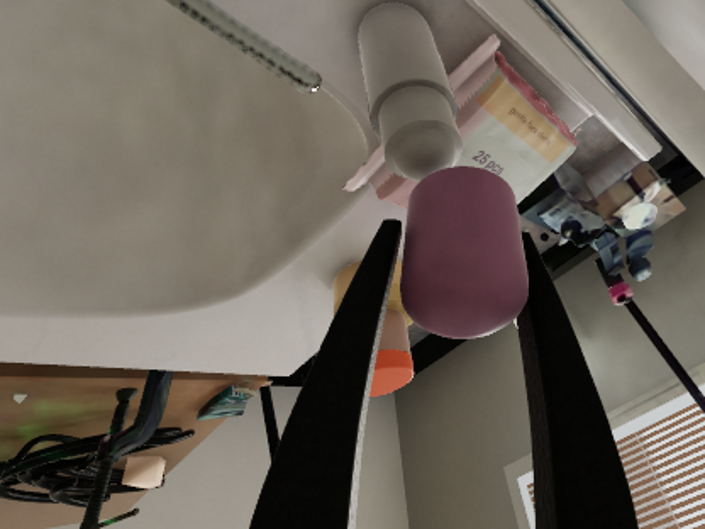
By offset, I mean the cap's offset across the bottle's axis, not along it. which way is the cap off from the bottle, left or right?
right

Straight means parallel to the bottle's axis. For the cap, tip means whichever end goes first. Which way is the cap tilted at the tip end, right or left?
Right

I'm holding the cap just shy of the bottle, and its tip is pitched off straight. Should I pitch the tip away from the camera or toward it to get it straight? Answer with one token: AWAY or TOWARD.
TOWARD

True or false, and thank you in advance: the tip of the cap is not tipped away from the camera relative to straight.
False

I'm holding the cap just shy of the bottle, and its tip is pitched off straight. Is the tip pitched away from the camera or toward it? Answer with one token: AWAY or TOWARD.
AWAY

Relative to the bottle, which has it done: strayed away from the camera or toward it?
away

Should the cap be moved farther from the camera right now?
No
